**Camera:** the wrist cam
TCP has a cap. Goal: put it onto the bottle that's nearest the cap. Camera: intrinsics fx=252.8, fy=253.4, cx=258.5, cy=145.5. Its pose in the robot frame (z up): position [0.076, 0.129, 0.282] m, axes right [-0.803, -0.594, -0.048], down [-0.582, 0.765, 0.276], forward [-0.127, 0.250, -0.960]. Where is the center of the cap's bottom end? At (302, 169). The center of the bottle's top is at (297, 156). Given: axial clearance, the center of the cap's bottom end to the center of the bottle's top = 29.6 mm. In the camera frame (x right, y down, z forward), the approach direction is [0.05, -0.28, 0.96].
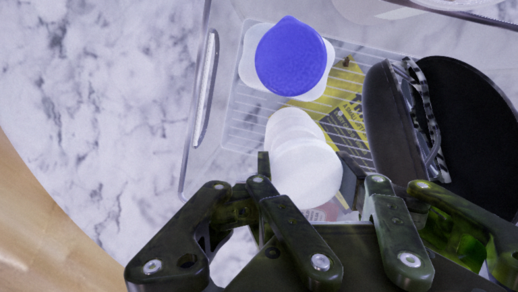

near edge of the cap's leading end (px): (292, 138)
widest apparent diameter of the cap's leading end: 73 px
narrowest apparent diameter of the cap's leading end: 61 px
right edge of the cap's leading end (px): (337, 159)
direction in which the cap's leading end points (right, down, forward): [-0.02, -0.43, 0.90]
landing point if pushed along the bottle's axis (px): (297, 155)
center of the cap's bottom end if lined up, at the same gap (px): (302, 170)
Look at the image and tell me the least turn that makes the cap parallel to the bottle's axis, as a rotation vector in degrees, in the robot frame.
[5, 8, 0]
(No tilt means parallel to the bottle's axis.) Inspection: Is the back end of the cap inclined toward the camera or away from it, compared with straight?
The back end is inclined 10° away from the camera.
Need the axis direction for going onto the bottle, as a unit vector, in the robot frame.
[0.00, 0.00, -1.00]
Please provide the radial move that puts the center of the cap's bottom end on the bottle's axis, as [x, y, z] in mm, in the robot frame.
[-0.2, 0.4, 0.0]
